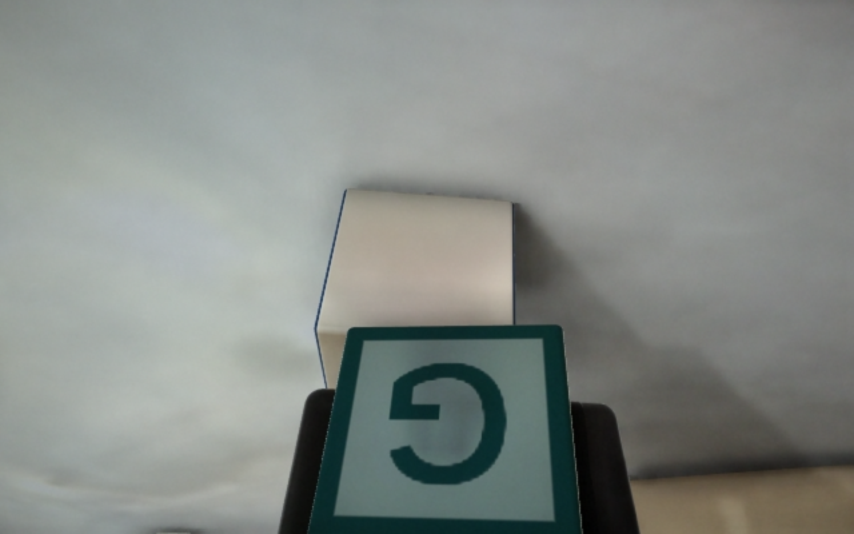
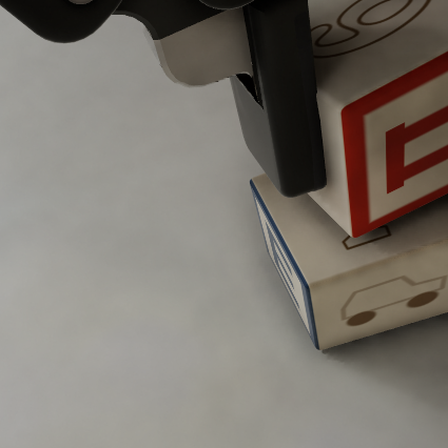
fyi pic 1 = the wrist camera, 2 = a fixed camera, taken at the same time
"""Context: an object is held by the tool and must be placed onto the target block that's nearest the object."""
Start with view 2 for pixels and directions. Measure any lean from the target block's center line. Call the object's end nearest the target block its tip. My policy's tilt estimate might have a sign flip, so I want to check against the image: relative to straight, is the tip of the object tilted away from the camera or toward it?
The tip is tilted toward the camera.
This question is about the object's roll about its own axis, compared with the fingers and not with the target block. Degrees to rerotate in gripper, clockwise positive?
+8.4°
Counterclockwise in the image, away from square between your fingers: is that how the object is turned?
Yes
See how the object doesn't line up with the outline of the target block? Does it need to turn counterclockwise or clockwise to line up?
clockwise
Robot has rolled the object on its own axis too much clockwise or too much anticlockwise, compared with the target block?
anticlockwise
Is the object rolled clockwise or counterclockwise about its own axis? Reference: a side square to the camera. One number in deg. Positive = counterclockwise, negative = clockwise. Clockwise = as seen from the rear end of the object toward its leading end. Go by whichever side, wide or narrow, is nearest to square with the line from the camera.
33.4
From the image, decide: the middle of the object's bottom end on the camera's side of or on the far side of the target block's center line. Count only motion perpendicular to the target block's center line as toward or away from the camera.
far side
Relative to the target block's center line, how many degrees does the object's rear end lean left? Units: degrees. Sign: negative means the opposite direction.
2.0
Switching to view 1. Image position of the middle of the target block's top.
(412, 386)
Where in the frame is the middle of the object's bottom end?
(460, 383)
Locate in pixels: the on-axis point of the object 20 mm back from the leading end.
(455, 511)
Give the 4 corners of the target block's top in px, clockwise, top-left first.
(310, 329), (518, 346), (493, 432), (329, 418)
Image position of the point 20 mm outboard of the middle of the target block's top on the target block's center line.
(400, 511)
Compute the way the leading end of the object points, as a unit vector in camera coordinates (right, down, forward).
[0.07, -0.73, 0.68]
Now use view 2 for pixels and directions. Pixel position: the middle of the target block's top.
(353, 198)
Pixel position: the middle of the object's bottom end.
(379, 155)
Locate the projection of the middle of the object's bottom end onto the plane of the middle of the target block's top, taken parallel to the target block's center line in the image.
(379, 161)
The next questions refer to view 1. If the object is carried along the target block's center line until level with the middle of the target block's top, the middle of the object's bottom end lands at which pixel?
(461, 372)
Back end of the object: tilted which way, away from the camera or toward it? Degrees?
Toward the camera, 5.0°
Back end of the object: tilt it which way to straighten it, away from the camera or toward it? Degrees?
Away from the camera, 5.0°
